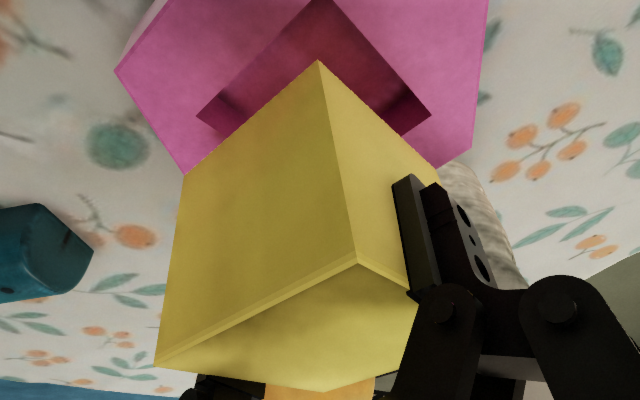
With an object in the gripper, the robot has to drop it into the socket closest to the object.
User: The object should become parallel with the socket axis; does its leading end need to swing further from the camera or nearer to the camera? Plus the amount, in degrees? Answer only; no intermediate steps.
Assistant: 3° further
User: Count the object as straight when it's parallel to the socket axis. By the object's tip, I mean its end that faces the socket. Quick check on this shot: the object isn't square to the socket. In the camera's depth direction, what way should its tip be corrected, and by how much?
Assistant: Away from the camera, 3°
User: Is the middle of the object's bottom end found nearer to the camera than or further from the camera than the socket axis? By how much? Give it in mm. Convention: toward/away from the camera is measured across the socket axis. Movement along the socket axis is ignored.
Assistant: 7.8 mm further
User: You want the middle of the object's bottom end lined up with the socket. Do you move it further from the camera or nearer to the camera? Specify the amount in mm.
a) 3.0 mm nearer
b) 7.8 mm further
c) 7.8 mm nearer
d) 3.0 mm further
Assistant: c
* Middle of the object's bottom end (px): [314, 173]
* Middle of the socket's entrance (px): [317, 115]
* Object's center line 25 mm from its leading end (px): [320, 225]
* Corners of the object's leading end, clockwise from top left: [183, 176], [319, 57], [435, 170], [311, 241]
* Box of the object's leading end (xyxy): [183, 57, 435, 241]
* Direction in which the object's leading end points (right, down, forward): [-0.10, -0.78, 0.62]
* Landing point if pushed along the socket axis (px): [308, 131]
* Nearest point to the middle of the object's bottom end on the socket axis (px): [324, 156]
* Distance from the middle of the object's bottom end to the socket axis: 9.2 mm
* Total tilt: 3°
